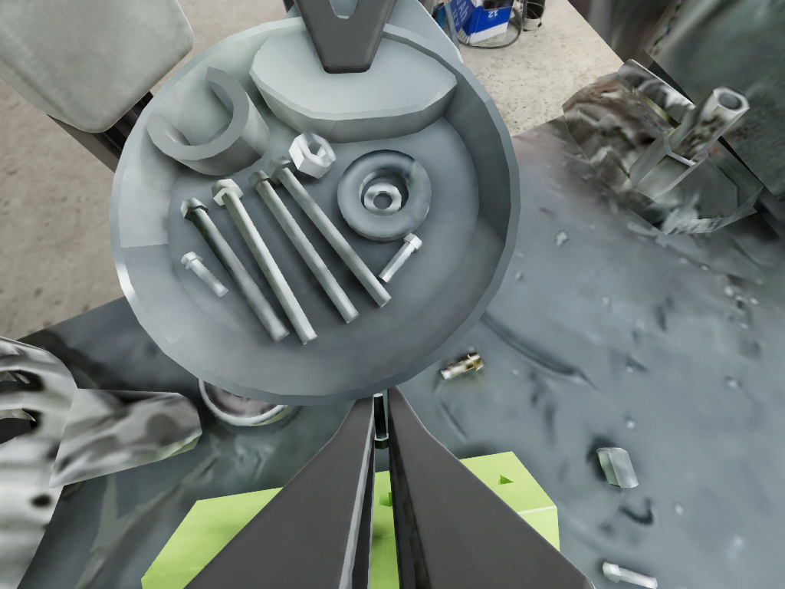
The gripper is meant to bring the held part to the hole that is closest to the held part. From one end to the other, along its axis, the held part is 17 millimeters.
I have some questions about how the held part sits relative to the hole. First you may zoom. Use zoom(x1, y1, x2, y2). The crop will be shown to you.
zoom(280, 340, 480, 540)
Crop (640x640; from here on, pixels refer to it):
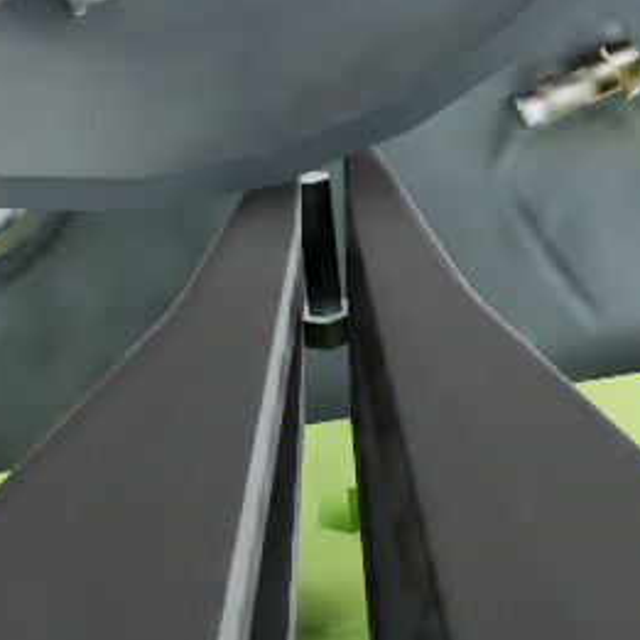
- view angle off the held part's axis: 66.0°
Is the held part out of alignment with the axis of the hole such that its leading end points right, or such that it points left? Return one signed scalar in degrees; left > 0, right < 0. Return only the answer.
0.8
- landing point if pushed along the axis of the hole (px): (348, 515)
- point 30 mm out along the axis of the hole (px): (317, 235)
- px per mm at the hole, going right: 9.6
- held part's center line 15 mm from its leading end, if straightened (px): (312, 197)
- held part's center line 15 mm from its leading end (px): (313, 192)
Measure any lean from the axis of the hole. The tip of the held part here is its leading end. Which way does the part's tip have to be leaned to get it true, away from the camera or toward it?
Away
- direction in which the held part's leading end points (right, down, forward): [0.10, 0.99, 0.00]
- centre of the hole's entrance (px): (349, 510)
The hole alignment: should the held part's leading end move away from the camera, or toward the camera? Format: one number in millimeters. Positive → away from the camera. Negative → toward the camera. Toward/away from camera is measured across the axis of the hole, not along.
0.7
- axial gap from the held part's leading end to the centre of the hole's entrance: 19.3 mm
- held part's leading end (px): (328, 338)
